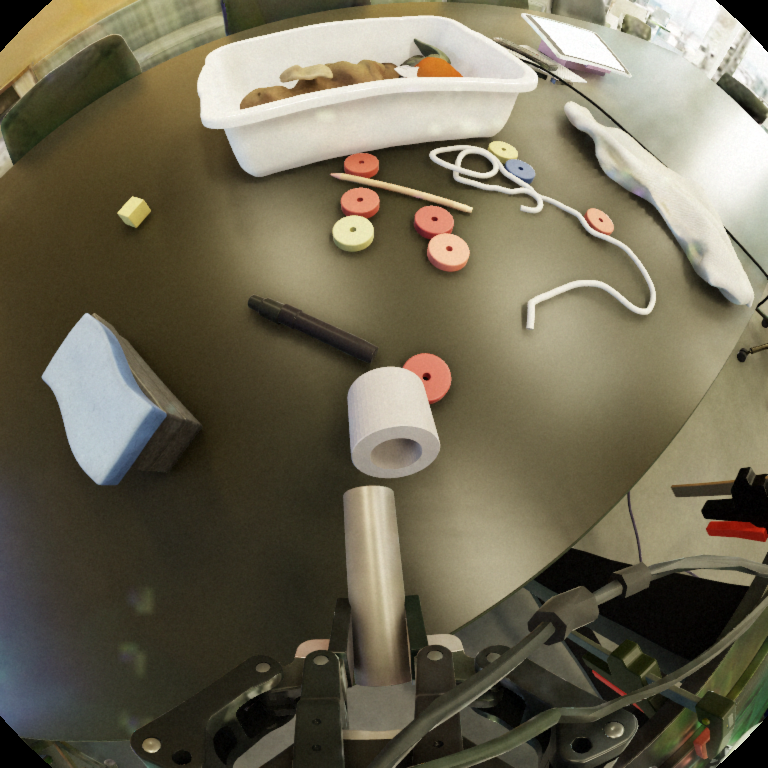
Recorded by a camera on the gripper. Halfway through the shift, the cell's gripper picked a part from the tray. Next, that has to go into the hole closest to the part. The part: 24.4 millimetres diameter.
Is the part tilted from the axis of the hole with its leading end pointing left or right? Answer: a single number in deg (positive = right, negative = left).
2.2

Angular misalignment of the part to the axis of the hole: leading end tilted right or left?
Right

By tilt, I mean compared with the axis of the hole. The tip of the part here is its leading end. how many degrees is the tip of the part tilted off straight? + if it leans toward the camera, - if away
+8.5°

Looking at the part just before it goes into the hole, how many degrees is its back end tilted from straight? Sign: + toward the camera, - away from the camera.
-8.5°
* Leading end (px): (368, 494)
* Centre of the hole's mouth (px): (396, 454)
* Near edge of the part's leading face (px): (365, 485)
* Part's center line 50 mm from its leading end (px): (376, 597)
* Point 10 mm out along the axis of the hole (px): (399, 470)
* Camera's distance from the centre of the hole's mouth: 18.2 cm
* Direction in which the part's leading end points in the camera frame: [-0.09, -0.78, 0.62]
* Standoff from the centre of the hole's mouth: 20.8 mm
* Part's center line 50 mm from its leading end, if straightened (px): (379, 594)
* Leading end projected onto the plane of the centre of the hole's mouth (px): (364, 459)
